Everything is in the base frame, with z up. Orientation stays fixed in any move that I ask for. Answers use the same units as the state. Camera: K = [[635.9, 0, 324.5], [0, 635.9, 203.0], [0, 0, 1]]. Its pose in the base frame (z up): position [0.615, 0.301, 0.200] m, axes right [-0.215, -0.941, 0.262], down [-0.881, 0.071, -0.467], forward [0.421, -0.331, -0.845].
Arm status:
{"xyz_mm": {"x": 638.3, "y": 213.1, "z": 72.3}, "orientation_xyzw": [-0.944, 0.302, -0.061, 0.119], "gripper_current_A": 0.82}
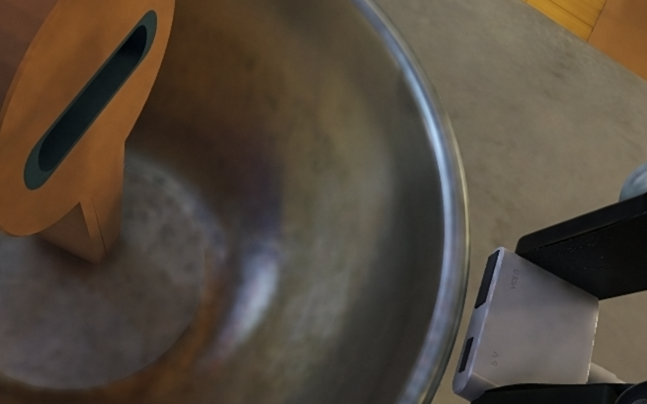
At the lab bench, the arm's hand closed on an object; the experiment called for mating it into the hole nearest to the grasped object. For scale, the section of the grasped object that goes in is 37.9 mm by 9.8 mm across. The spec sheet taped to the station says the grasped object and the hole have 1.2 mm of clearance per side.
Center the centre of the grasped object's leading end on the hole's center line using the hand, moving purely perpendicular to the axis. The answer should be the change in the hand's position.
{"x": 1.0, "y": -0.7, "z": 8.6}
